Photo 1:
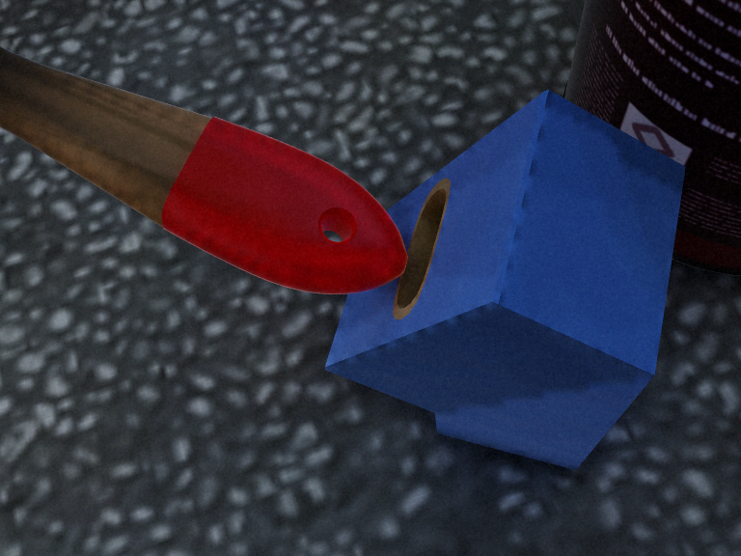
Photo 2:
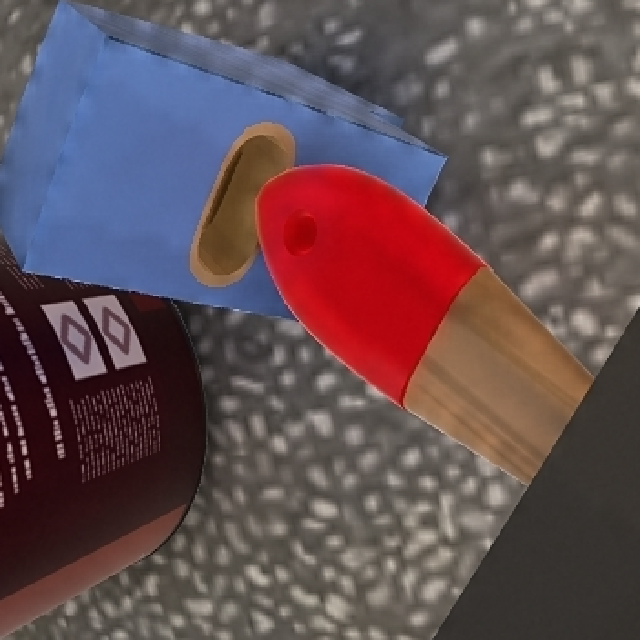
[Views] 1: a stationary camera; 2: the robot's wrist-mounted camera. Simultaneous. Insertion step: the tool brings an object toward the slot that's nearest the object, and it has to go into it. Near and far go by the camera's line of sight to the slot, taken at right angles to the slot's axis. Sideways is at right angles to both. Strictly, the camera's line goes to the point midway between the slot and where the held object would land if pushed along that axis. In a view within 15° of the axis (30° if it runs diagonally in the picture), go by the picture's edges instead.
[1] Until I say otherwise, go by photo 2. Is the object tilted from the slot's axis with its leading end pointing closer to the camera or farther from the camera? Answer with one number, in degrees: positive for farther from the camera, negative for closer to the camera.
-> -12.2
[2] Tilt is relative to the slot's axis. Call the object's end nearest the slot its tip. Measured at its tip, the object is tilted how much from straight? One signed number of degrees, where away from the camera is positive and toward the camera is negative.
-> -12.2°
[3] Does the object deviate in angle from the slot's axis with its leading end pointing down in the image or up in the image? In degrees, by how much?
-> Up, 0.6 degrees
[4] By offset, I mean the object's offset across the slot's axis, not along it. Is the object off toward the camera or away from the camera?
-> away from the camera
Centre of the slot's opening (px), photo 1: [421, 247]
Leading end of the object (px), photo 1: [405, 268]
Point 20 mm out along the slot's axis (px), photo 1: [334, 206]
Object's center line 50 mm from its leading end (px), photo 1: [179, 166]
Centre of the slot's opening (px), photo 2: [242, 206]
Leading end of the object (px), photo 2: [269, 190]
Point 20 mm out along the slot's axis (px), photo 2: [293, 251]
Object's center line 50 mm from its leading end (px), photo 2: [456, 348]
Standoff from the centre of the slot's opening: 0.8 mm
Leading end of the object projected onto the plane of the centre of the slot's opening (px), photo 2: [267, 189]
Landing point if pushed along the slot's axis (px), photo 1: [408, 270]
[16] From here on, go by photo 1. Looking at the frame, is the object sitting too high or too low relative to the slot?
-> Too low
